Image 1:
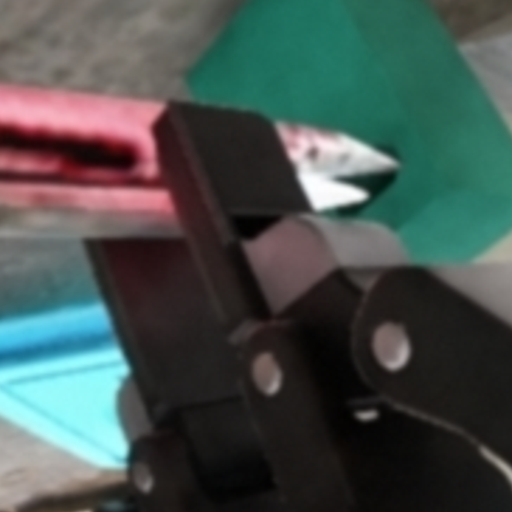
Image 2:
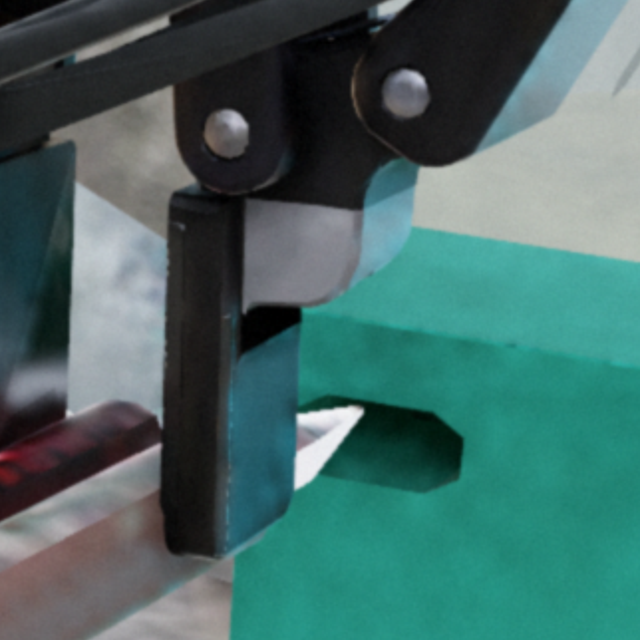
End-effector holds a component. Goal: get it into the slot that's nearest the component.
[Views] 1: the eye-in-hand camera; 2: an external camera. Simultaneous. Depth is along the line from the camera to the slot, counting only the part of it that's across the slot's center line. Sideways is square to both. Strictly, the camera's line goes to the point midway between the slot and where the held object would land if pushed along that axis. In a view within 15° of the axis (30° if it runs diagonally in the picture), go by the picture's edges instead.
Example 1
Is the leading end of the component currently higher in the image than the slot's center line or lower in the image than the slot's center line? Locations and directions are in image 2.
higher

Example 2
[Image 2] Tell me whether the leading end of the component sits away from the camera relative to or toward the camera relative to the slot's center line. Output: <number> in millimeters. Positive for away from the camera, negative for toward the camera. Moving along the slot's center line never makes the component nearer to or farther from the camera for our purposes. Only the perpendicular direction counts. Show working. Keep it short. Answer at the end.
Image 2: leading end at [318, 402], slot at [375, 444]
Image 1: leading end at [383, 181], slot at [365, 181]
Let g be the gap along the axis, d the offset away from image 2's camera, and s the offset downward in image 2
s ≈ -7.6 mm
In image 2 it looks 3.3 mm out along the axis: 0.45 g + 0.89 d + 0.02 s = 3.3
In image 1 it looks -4.0 mm out along the axis: 0.63 g - 0.18 d + 0.75 s = -4.0
Solving: g = 3.3 mm, d = 2.2 mm
Answer: 2.2

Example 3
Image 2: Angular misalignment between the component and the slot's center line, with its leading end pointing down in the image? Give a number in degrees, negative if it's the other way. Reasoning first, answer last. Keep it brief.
Leading end at [318, 402]
50 mm back along its center line: [131, 500]
If it were straight, that would be at [130, 505]
The difference has a component of 4.0 px up in the image
At about 9.44 px/mm, that's 4.0 / 9.44 = 0.4 mm
Its tail end leans asin(0.4 / 50) = 0° that way
Answer: 0

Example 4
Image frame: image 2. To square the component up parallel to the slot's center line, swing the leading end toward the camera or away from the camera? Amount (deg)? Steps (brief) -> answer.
Leading end at [318, 402]
50 mm back along its center line: [131, 500]
If it were straight, that would be at [130, 505]
The difference has a component of 3.5 px toward the camera
At about 8.17 px/mm, that's 3.5 / 8.17 = 0.4 mm
Its tail end leans asin(0.4 / 50) = 0° that way
Answer: 0 deg
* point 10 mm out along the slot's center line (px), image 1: [336, 178]
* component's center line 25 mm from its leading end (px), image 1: [305, 174]
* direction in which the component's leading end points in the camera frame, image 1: [0.65, 0.01, 0.76]
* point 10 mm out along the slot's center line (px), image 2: [342, 463]
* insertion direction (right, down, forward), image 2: [0.37, -0.21, 0.90]
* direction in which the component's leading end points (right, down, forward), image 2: [0.37, -0.20, 0.91]
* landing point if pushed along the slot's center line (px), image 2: [330, 396]
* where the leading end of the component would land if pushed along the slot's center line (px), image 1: [392, 182]
